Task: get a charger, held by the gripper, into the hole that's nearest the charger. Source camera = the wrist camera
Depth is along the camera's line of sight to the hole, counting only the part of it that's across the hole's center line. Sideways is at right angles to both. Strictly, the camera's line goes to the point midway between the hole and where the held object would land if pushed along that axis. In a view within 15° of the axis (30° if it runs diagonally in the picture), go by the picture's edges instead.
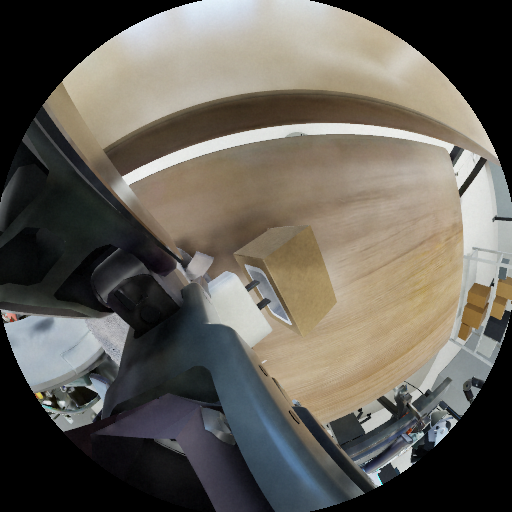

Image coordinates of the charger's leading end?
(262, 290)
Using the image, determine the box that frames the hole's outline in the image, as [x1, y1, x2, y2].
[246, 268, 289, 322]
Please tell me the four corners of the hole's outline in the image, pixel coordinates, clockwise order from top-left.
(246, 268), (263, 273), (289, 322), (272, 311)
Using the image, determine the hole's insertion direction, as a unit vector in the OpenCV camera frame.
[0.76, -0.54, 0.36]
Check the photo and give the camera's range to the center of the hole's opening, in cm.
11.3 cm
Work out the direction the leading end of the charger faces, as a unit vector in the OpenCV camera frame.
[0.77, -0.54, 0.34]
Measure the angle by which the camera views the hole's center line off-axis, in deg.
73.7
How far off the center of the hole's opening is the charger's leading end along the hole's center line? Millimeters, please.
5.0 mm
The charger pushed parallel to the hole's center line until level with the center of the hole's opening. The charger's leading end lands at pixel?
(269, 285)
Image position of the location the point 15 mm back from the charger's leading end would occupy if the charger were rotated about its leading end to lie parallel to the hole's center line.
(241, 307)
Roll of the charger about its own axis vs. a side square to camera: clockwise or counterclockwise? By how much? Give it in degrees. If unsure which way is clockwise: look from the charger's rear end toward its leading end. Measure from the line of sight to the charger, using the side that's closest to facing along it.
24.6 degrees clockwise
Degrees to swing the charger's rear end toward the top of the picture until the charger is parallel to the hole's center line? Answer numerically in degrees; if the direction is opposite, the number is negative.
-0.5
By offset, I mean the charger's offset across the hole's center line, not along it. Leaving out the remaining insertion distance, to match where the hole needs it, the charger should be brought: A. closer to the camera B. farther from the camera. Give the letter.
B
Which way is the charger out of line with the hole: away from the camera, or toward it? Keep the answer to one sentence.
It is out of line toward the camera.
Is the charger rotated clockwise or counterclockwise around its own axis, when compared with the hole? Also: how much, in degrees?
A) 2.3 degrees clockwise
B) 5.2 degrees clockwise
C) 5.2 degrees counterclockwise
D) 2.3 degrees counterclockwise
C
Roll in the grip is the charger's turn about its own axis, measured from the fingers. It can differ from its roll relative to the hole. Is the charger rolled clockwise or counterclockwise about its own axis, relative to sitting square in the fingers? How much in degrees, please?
0.8 degrees clockwise
